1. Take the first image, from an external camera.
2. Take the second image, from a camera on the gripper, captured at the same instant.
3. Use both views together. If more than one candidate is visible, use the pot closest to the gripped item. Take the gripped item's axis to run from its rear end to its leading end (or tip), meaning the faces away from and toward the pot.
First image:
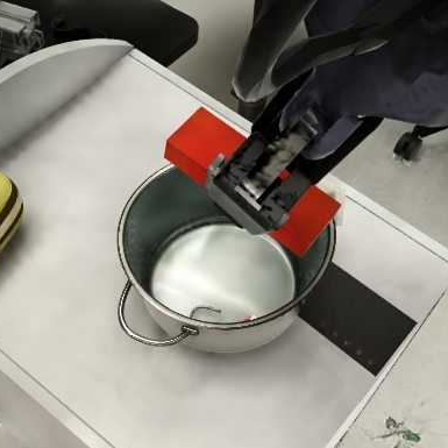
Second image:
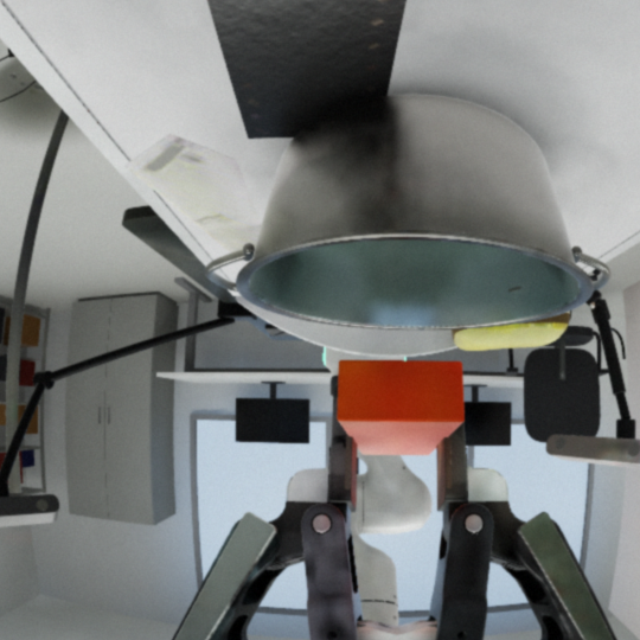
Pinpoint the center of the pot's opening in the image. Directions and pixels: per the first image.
(226, 232)
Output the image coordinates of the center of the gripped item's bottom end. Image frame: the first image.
(247, 188)
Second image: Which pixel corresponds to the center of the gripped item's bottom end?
(397, 399)
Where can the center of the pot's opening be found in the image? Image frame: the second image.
(413, 298)
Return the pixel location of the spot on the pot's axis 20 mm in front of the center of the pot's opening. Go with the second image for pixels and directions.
(413, 353)
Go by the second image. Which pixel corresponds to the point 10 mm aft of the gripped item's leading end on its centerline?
(396, 429)
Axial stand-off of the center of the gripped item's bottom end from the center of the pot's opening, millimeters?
36.4 mm
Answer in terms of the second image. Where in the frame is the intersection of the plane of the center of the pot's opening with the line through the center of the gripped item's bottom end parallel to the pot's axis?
(398, 293)
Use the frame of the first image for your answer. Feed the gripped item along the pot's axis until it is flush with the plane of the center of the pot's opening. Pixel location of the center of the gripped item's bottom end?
(242, 231)
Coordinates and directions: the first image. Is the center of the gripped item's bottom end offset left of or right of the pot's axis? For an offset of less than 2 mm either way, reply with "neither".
right
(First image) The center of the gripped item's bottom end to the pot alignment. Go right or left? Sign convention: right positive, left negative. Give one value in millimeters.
-8.7
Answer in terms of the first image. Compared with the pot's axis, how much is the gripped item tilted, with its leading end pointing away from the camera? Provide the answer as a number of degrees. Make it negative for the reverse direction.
6
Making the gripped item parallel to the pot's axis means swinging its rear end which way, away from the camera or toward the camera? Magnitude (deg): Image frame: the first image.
away, 6°
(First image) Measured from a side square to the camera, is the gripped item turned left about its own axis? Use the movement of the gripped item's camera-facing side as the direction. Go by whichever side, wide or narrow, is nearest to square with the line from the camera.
yes
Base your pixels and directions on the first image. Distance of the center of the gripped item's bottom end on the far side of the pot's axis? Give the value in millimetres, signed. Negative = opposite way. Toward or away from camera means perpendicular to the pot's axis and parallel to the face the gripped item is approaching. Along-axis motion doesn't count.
1.5
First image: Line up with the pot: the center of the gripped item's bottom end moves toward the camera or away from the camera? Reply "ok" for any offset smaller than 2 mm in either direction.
ok
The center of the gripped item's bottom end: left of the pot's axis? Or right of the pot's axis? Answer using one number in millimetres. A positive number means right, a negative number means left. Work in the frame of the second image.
-5.5
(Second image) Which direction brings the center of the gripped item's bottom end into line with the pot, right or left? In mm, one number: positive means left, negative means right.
-5.5
